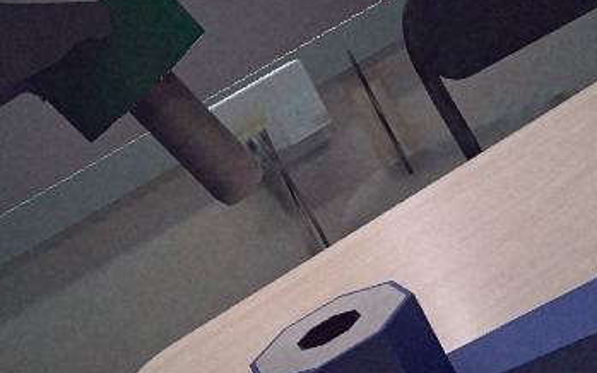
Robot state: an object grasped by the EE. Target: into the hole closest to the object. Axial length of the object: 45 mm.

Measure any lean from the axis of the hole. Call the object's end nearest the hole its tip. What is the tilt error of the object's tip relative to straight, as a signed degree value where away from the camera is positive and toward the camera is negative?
+4.0°

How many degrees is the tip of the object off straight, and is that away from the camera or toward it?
4.0°, away from the camera
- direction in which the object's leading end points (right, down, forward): [0.66, 0.68, 0.31]

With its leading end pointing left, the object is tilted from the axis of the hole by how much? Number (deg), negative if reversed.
-14.8
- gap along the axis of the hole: 33 mm
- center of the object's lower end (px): (246, 190)
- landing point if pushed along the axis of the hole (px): (323, 326)
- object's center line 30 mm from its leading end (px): (138, 79)
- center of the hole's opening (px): (328, 329)
